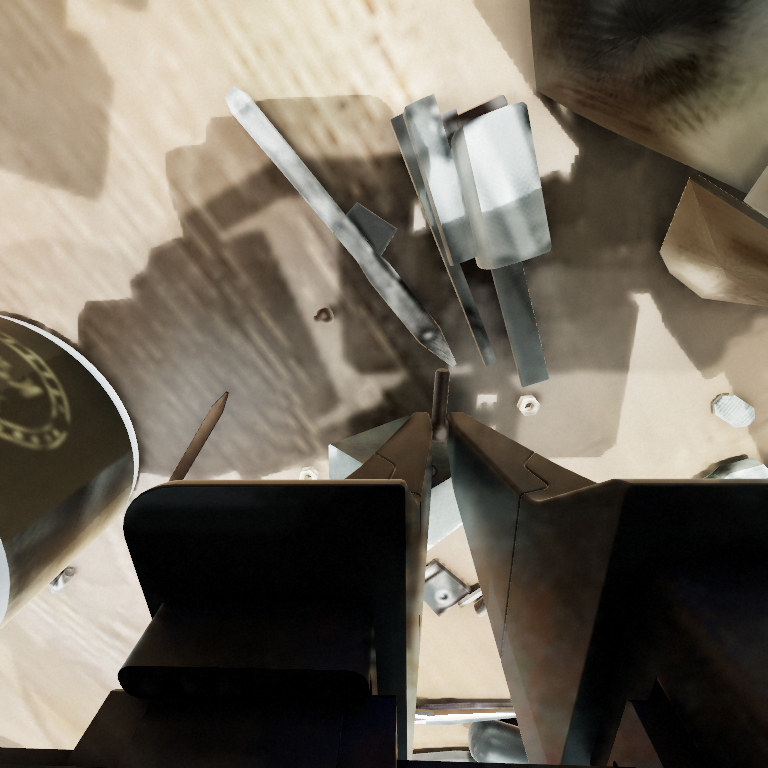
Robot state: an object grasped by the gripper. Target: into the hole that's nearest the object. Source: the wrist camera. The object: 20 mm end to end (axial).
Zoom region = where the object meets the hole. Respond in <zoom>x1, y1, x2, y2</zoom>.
<zoom>340, 320, 500, 480</zoom>
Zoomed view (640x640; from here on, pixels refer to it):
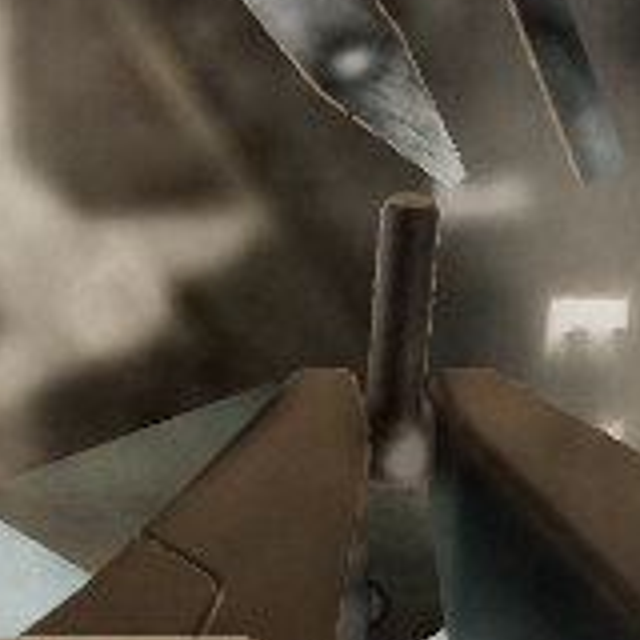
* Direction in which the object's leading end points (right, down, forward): [-0.03, 0.94, 0.35]
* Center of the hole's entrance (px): (326, 600)
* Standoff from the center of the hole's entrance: 8.9 mm
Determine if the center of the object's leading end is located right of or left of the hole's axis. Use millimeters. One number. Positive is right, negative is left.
3.7
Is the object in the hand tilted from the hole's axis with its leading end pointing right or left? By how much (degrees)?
0°
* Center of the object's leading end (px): (389, 468)
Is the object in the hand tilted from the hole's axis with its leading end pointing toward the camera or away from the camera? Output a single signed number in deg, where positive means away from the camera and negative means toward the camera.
2
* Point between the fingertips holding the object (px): (378, 441)
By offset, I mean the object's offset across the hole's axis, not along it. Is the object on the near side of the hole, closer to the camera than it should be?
No
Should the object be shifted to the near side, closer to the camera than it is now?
Yes
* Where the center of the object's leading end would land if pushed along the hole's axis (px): (379, 578)
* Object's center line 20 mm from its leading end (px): (411, 202)
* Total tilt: 2°
